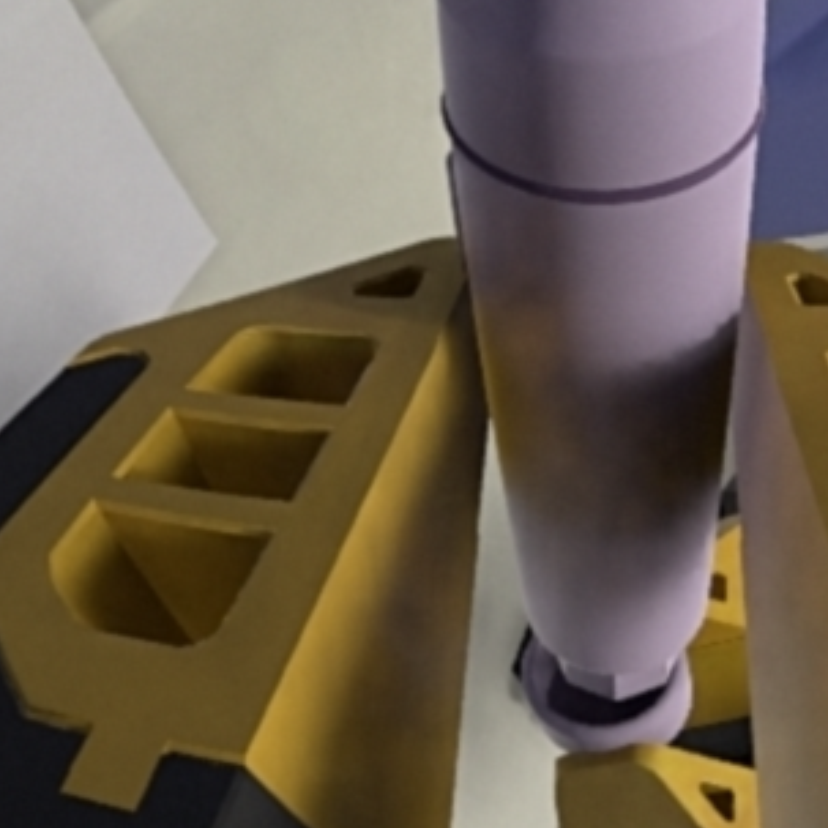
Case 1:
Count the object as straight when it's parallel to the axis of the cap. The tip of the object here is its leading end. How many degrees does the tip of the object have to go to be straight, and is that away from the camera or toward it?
3°, toward the camera
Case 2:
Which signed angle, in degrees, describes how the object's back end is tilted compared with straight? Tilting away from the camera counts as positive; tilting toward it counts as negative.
-3°
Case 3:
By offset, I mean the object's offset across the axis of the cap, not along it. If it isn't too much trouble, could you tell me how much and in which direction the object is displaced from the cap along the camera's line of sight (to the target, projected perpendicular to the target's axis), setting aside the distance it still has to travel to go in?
2 mm away from the camera
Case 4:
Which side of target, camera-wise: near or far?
Far.
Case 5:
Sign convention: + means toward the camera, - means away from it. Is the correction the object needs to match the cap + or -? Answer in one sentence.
The correction is +.
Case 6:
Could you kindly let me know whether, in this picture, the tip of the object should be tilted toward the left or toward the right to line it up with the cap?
The tip should be tilted toward the right.
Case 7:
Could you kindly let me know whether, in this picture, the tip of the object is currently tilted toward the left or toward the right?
The tip is tilted toward the left.
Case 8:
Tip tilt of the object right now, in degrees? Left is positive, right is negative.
+5°
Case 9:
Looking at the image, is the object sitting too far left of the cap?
No
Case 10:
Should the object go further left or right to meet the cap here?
left
